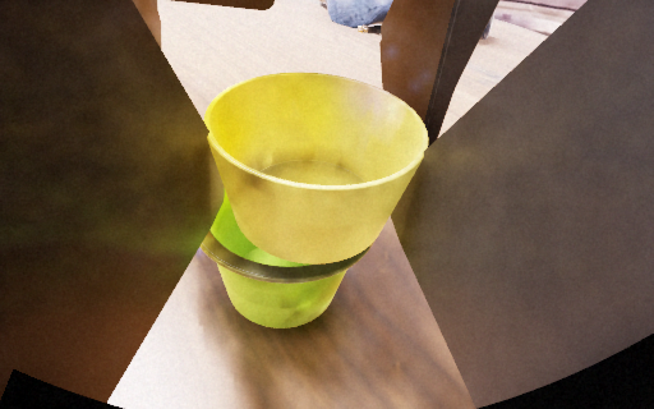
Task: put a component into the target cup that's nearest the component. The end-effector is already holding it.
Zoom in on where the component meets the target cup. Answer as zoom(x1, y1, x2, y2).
zoom(90, 40, 450, 400)
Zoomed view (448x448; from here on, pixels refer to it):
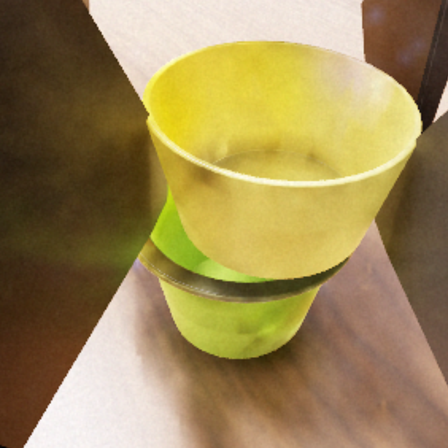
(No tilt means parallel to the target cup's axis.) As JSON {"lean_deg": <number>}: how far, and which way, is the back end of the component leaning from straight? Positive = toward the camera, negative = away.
{"lean_deg": 4}
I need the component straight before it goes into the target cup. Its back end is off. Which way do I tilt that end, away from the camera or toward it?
Away from the camera.
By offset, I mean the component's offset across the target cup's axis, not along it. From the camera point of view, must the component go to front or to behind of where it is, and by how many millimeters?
To behind, 5 mm
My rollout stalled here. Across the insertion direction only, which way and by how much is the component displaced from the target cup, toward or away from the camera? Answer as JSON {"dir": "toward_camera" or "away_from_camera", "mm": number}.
{"dir": "toward_camera", "mm": 5}
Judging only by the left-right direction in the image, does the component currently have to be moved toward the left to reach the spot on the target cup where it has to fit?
Yes
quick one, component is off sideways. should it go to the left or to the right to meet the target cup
to the left
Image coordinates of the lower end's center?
[274, 206]
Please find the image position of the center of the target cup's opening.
[246, 206]
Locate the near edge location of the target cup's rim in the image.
[236, 280]
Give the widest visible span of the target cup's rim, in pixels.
198 px
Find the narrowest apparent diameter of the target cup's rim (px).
126 px
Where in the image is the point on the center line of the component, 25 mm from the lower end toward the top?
[284, 111]
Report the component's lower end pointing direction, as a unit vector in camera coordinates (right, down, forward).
[-0.10, 0.73, 0.67]
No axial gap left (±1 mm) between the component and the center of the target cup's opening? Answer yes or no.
No
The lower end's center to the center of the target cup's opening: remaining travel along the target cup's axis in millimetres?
5 mm
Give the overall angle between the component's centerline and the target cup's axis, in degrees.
4°
